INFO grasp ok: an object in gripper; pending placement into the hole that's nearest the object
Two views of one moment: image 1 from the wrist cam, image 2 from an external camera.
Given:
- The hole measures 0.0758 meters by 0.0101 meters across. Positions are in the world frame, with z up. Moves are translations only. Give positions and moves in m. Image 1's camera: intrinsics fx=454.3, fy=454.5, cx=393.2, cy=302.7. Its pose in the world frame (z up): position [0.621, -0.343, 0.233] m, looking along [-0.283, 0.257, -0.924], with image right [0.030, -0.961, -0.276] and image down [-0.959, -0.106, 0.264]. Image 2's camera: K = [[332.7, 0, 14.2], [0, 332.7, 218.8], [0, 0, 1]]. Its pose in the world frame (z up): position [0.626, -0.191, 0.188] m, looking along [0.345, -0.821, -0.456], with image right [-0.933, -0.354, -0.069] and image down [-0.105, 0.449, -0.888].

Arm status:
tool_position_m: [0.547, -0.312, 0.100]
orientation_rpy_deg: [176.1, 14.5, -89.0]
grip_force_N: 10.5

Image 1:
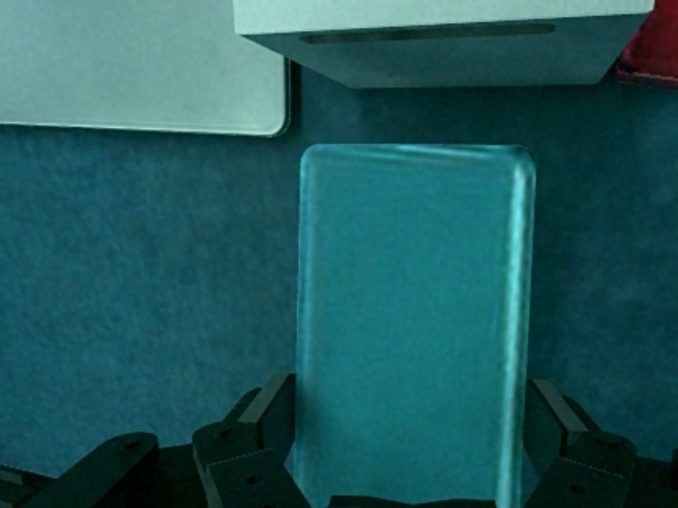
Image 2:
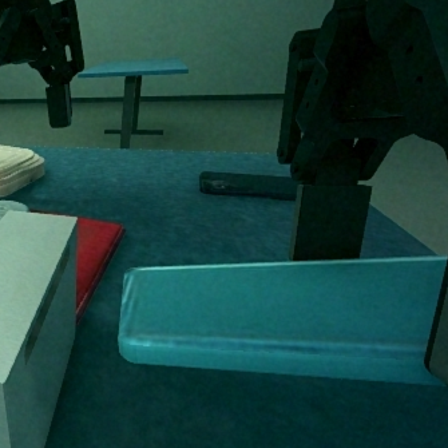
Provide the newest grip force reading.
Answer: 10.5 N

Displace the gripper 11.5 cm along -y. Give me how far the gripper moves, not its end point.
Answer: [0.000, -0.115, 0.000]
